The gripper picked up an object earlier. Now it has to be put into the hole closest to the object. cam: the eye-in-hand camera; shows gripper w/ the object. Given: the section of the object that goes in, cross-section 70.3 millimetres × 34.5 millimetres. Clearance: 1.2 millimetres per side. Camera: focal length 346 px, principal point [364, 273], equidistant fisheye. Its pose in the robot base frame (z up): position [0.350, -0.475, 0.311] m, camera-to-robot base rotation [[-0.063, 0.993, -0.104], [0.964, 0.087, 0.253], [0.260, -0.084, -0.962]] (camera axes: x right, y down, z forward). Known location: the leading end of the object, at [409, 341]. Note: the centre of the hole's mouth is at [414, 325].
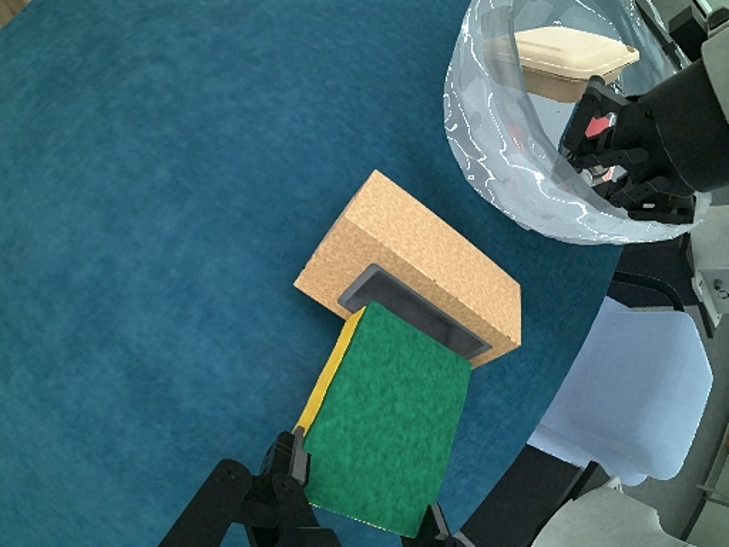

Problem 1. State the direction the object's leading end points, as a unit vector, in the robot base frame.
[-0.78, 0.44, -0.44]
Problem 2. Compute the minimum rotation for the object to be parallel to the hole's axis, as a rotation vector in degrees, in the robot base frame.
[-3, -6, 0]
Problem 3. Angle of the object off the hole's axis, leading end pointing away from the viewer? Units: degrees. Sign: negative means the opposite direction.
-6
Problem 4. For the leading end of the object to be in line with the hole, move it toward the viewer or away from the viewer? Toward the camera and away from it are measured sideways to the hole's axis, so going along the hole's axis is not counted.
Toward
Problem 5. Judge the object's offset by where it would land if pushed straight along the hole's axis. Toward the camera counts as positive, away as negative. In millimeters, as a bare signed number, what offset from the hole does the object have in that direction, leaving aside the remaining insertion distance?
-12
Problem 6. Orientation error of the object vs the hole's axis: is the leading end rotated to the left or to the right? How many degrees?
Right, 3°
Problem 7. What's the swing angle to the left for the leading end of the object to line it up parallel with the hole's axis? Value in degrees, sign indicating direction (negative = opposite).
+3
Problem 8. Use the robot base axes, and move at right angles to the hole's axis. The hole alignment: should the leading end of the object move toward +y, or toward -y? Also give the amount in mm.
-y, 2 mm
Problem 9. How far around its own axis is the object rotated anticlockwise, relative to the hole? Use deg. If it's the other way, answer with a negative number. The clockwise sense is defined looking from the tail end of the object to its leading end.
+1
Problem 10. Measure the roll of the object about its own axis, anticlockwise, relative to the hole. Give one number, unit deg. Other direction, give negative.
+1
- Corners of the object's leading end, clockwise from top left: [345, 319], [372, 296], [473, 362], [437, 375]
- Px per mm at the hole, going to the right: 1.8
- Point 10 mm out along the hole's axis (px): [410, 339]
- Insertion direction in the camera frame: [0.30, -0.65, 0.70]
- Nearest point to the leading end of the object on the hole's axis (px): [413, 329]
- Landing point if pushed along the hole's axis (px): [410, 337]
